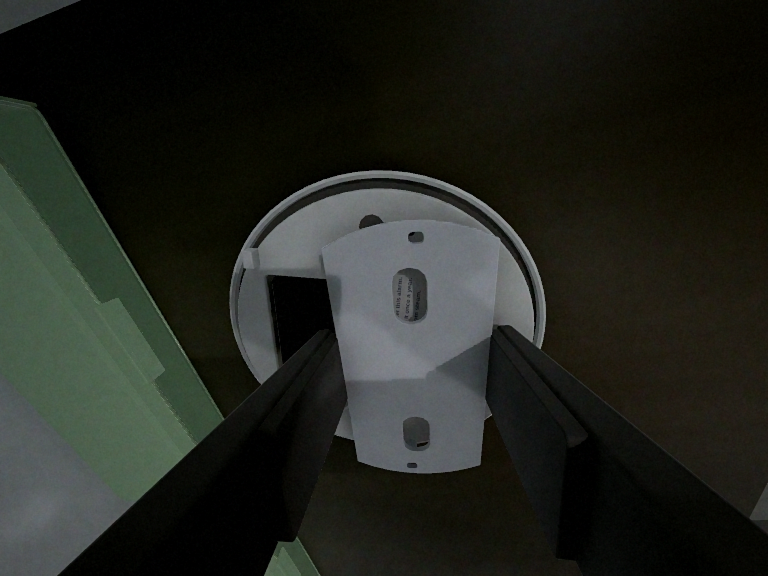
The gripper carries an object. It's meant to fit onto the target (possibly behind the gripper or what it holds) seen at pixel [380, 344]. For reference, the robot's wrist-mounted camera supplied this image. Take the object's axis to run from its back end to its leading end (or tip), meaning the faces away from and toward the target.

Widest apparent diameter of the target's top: 299 px
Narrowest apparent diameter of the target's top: 250 px
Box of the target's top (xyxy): [236, 192, 534, 443]
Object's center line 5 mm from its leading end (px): (413, 373)
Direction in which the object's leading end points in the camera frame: [0.08, -0.39, 0.92]
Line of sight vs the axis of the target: 35.9 degrees
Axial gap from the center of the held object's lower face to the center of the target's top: 2.9 mm
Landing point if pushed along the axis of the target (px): (413, 356)
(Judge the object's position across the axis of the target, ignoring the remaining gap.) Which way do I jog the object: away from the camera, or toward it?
toward
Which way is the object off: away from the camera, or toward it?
away
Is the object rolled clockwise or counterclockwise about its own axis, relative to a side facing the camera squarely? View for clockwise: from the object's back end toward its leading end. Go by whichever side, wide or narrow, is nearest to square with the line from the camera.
Clockwise
